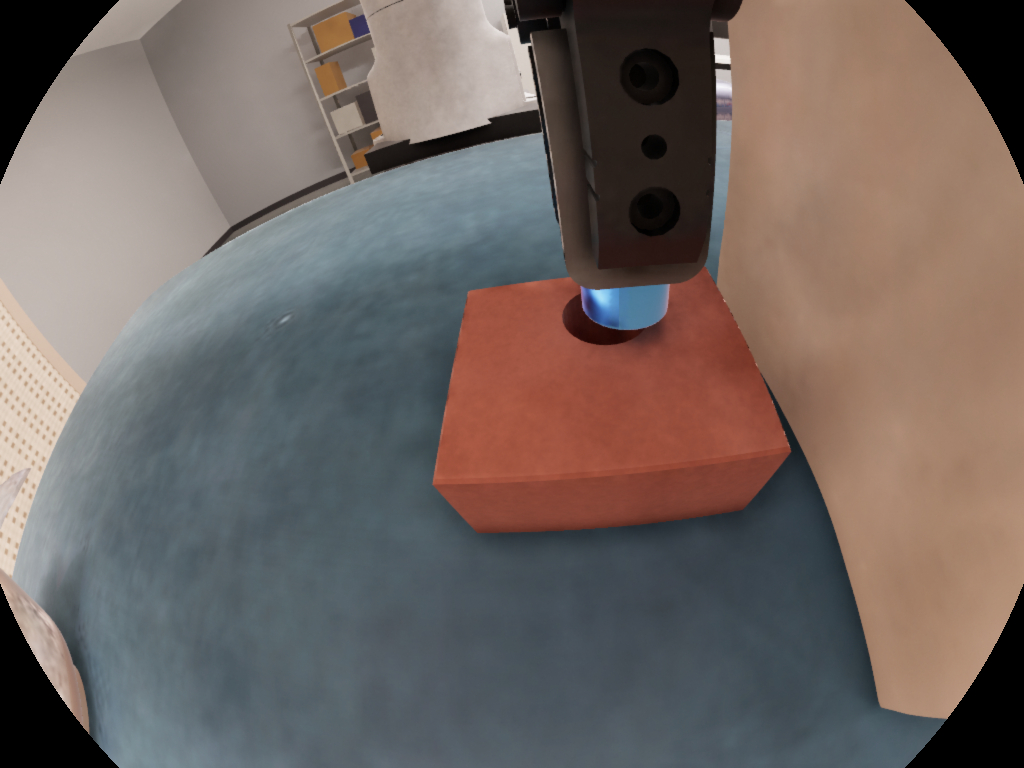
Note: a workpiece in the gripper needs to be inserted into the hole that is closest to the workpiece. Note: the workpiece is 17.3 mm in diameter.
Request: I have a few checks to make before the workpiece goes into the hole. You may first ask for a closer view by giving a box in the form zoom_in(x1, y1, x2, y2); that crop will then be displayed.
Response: zoom_in(530, 210, 750, 430)
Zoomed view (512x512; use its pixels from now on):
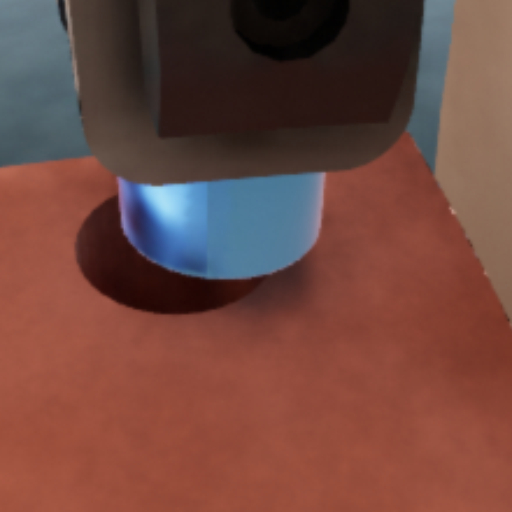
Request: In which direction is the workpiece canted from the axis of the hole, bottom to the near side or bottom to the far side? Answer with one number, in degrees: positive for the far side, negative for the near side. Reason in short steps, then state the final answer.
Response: Bottom at (221, 220)
10 mm back along its center line: (220, 118)
If it were straight, that would be at (220, 123)
The difference has a component of 6.2 px to the far side
At about 6.81 px/mm, that's 6.2 / 6.81 = 0.9 mm
Its tail end leans asin(0.9 / 10) = 5° that way, so its bottom points to the near side
So: -5
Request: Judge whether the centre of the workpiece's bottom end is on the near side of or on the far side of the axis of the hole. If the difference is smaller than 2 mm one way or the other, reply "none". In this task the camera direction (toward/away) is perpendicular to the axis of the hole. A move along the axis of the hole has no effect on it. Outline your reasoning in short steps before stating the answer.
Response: Bottom at (221, 220), hole at (175, 242)
Gap along the axis ≈ 3.6 mm
Pushed straight in, it lands at (220, 251)
Its miss has a component of 9.4 px to the near side
Scale that way ≈ 7.31 px/mm
Offset = 9.4 / 7.31 = 1.3 mm
So: none
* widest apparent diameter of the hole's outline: 202 px
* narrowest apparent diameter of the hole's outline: 133 px
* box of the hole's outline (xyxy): [74, 180, 276, 314]
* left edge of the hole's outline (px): (75, 242)
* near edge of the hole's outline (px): (174, 314)
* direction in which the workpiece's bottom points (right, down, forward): [0.18, 0.69, 0.70]
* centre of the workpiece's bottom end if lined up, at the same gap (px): (174, 211)
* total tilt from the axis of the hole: 5°
